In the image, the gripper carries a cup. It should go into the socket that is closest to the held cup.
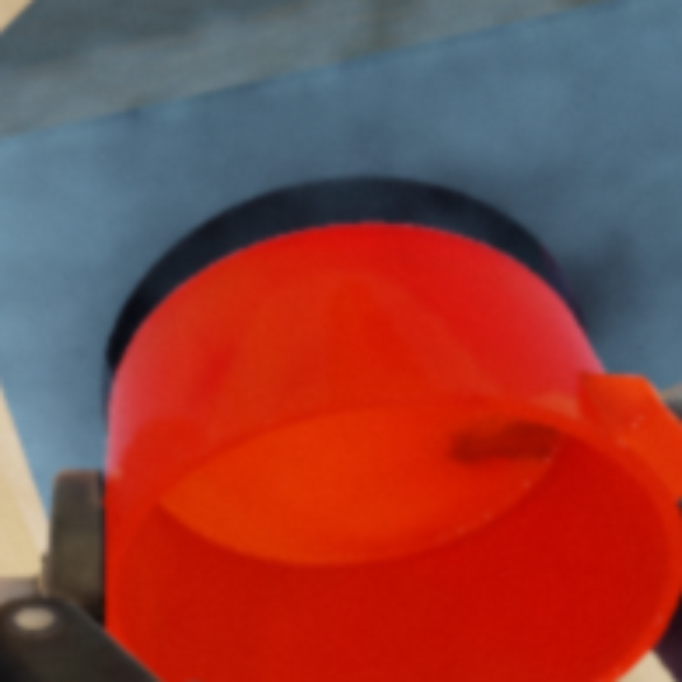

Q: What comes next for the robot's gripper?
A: Swing the cup's rear end 3° to the right and 7° nearer to the camera, pivoting on its leading end. Then guide it straight in.
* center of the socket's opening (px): [341, 394]
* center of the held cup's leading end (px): [343, 407]
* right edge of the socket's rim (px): [588, 333]
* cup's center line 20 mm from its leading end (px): [364, 509]
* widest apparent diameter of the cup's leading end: 476 px
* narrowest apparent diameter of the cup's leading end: 335 px
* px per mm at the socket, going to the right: 6.5
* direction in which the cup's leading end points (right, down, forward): [0.04, -0.59, 0.81]
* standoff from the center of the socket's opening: 5 mm
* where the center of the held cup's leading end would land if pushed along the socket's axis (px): [338, 389]
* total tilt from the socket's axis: 8°
